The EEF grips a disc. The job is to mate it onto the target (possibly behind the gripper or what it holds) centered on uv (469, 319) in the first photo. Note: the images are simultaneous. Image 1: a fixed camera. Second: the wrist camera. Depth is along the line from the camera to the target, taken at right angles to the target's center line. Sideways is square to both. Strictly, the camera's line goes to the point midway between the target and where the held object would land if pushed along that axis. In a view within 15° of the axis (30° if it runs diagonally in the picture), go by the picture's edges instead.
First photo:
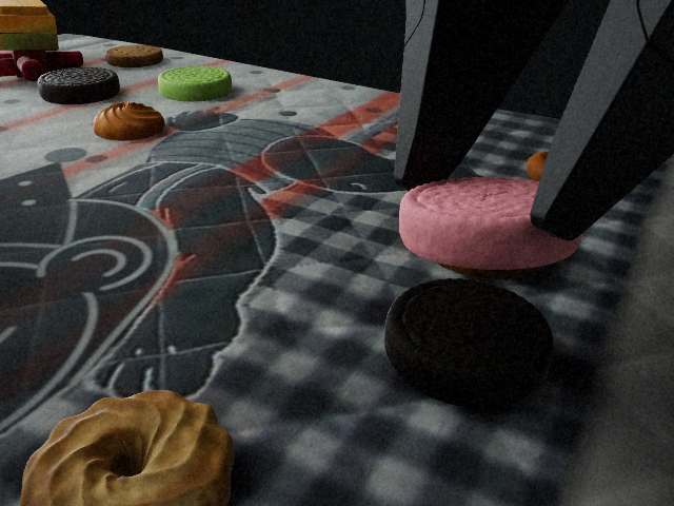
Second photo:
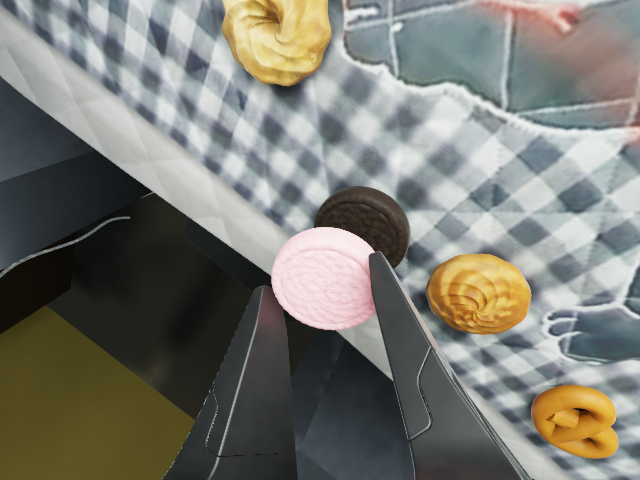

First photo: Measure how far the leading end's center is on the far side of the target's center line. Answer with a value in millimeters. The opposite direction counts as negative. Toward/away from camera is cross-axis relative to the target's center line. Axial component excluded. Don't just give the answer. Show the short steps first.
The first photo: leading end at (487, 238), target at (469, 319)
The second photo: leading end at (329, 273), target at (356, 240)
Let g be the gap along the axis, d the offset away from the first photo's camera, and s the offset to the right in the first photo
s ≈ 1.0 mm
In the first photo it looks 18.8 mm out along the axis: 0.81 g + 0.59 d = 18.8
In the second photo it looks -2.9 mm across the axis (right is positive): 1.0 d - 0.01 s = -2.9
Solving: g = 25.3 mm, d = -2.9 mm
Final answer: -2.9

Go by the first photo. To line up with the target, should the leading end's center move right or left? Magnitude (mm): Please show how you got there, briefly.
Leading end at (487, 238), target at (469, 319)
Gap along the axis ≈ 25.3 mm
Pushed straight on, it lands at (472, 327)
Its miss has a component of 4.1 px right
Scale that way ≈ 4.11 px/mm
Offset = 4.1 / 4.11 = 1.0 mm
Final answer: Left, 1.0 mm

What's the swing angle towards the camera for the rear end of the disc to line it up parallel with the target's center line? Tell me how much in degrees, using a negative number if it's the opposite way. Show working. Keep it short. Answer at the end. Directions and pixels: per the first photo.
Leading end at (487, 238)
10 mm back along its center line: (489, 195)
If it were straight, that would be at (494, 198)
The difference has a component of 3.1 px away from the camera
At about 1.91 px/mm, that's 3.1 / 1.91 = 1.6 mm
Its rear end leans asin(1.6 / 10) = 9° that way, so its leading end points towards the camera
Final answer: +9

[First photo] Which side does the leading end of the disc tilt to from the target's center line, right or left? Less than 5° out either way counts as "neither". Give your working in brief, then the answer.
Leading end at (487, 238)
10 mm back along its center line: (489, 195)
If it were straight, that would be at (494, 198)
The difference has a component of 5.6 px left
At about 4.68 px/mm, that's 5.6 / 4.68 = 1.2 mm
Its rear end leans asin(1.2 / 10) = 7° that way, so its leading end points right
Final answer: Right
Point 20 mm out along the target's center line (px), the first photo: (480, 251)
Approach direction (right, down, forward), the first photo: [-0.02, 0.86, 0.51]
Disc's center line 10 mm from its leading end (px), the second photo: (324, 290)
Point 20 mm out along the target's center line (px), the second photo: (341, 267)
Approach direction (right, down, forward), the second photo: [0.37, -0.51, 0.78]
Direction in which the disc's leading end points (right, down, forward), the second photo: [0.18, -0.49, 0.85]
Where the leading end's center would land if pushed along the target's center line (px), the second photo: (350, 238)
